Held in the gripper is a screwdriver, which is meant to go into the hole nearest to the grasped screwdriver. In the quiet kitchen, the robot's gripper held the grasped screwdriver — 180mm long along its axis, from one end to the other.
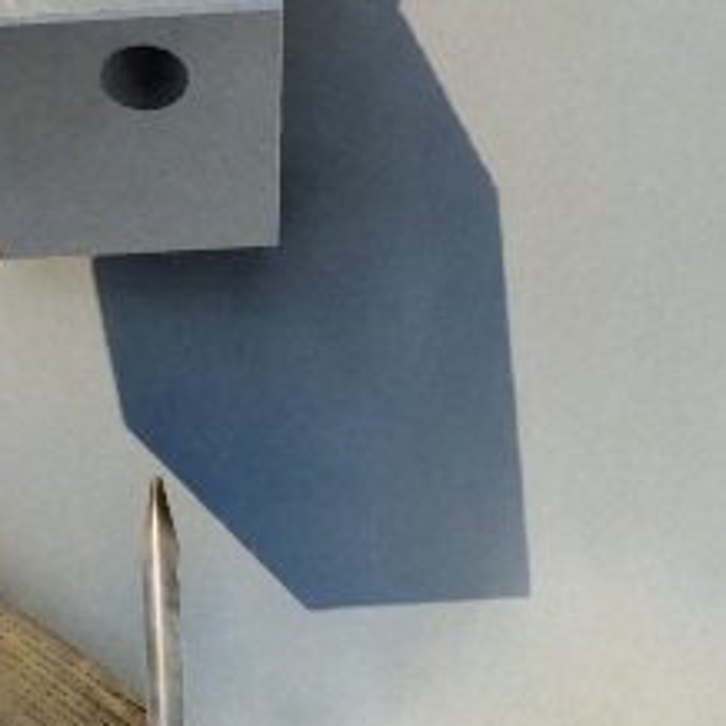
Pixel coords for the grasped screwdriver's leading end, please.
(156, 477)
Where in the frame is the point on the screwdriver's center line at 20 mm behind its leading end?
(164, 662)
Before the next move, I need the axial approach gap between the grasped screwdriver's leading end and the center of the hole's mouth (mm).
37 mm
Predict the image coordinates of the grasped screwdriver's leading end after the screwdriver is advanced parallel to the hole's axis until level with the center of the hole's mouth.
(142, 116)
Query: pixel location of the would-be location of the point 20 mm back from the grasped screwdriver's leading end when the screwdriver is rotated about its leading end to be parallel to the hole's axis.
(164, 661)
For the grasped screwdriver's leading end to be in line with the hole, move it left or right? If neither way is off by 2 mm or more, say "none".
none
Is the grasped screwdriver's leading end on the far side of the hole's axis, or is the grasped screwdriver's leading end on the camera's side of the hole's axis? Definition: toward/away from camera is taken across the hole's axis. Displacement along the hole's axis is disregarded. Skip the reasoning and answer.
far side
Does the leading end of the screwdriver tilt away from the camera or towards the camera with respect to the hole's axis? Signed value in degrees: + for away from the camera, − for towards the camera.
-1.0
